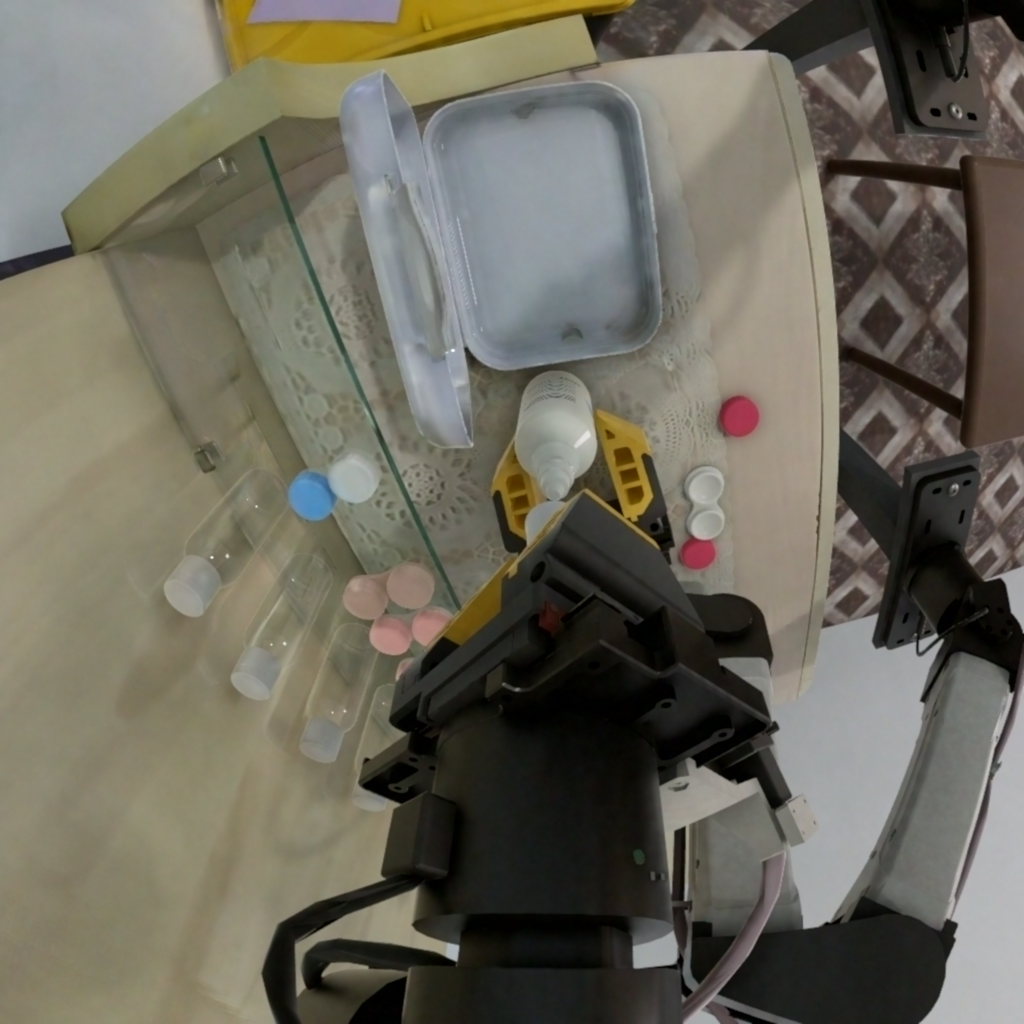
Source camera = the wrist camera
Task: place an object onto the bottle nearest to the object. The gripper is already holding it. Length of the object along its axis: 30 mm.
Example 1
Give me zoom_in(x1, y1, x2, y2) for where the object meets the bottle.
zoom_in(480, 460, 590, 570)
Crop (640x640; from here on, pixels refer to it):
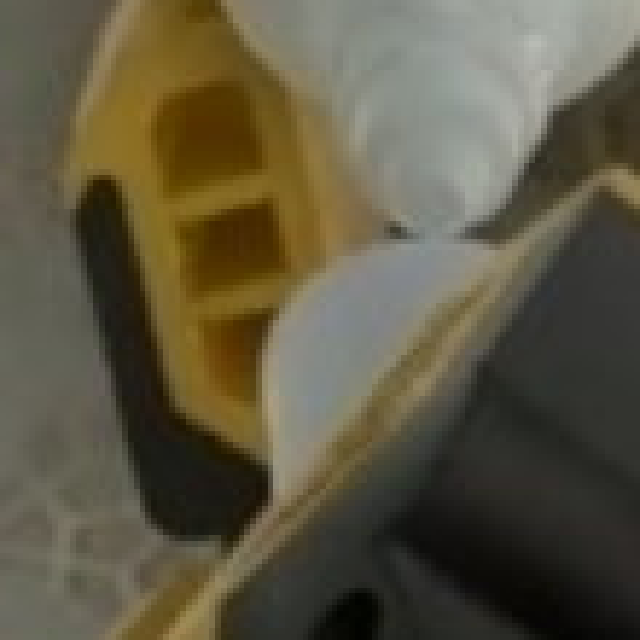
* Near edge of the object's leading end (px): (430, 232)
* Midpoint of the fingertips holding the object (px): (398, 494)
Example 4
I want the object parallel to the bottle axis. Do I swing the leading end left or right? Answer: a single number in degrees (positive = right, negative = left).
1
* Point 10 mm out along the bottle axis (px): (436, 276)
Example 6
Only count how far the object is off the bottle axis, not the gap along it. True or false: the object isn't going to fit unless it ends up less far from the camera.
True
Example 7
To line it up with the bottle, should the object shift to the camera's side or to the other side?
the camera's side
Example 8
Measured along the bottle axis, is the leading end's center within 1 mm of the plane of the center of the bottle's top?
No
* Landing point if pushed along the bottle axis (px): (431, 235)
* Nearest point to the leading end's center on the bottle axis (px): (437, 347)
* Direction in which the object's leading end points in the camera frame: [0.05, -0.55, 0.83]
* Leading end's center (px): (431, 375)
